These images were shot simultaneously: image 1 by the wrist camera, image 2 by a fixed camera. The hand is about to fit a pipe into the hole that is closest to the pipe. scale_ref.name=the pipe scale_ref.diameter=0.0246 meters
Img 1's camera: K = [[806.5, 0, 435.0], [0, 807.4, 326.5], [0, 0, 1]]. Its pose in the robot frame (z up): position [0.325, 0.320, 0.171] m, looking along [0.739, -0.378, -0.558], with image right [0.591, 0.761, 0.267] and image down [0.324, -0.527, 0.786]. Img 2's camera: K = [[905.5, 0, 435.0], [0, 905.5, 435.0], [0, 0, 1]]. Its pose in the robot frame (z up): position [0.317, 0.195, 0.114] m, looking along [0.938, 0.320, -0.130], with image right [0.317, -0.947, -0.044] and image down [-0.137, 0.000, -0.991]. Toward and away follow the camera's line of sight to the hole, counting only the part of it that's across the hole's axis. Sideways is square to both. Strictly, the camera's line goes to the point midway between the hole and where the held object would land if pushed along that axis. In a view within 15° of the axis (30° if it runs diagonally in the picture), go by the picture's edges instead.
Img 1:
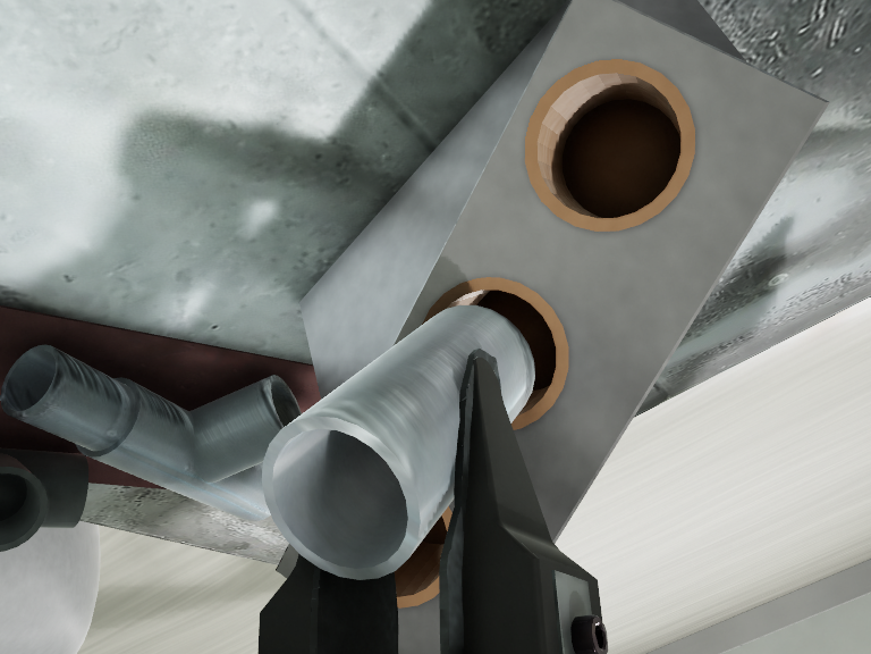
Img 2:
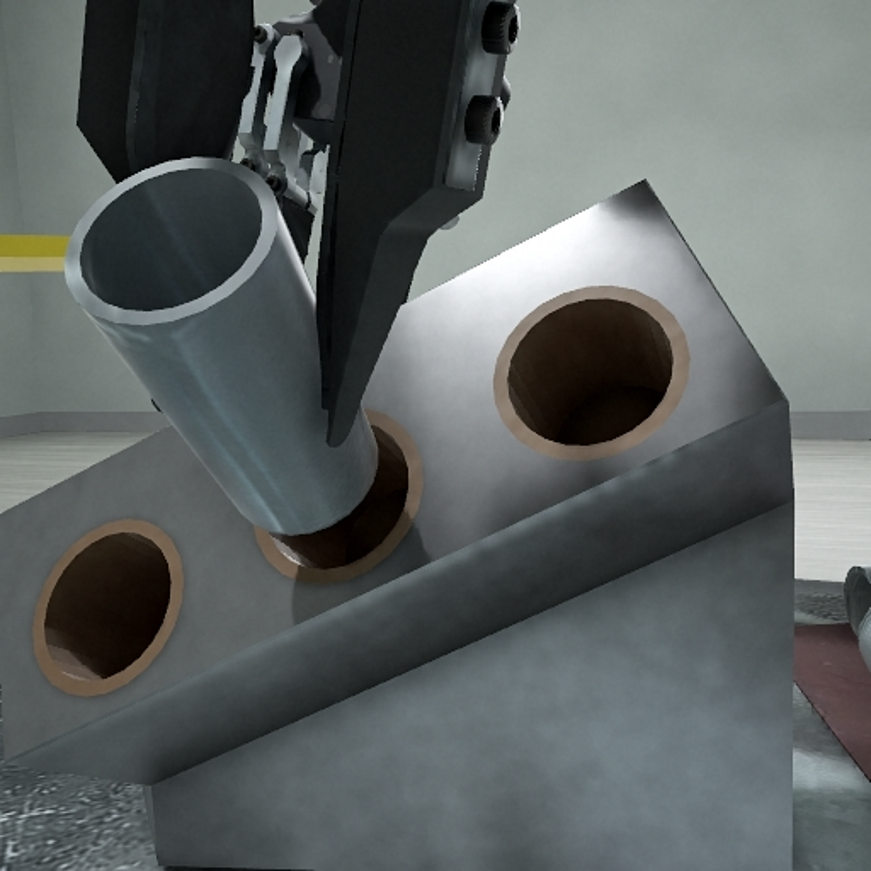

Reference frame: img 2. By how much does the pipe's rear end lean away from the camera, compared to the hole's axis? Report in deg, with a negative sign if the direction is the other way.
-6
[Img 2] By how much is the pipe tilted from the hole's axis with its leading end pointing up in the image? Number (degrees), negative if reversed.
-11
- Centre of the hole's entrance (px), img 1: (490, 355)
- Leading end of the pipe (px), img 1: (473, 366)
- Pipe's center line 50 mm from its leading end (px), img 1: (349, 489)
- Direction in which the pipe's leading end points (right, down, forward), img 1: [0.39, -0.30, 0.87]
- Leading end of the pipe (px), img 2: (303, 465)
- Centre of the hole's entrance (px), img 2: (335, 492)
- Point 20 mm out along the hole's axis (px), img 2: (277, 445)
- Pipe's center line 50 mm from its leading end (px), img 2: (181, 255)
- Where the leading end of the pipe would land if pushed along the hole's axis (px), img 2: (337, 492)
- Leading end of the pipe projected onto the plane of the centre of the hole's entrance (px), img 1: (489, 356)
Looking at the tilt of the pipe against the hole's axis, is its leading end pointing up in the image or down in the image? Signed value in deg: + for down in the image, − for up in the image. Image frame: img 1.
-6
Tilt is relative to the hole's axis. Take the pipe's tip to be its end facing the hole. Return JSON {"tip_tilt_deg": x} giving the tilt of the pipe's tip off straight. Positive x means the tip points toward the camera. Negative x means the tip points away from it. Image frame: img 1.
{"tip_tilt_deg": 11}
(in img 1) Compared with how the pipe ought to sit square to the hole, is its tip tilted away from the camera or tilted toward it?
Toward it
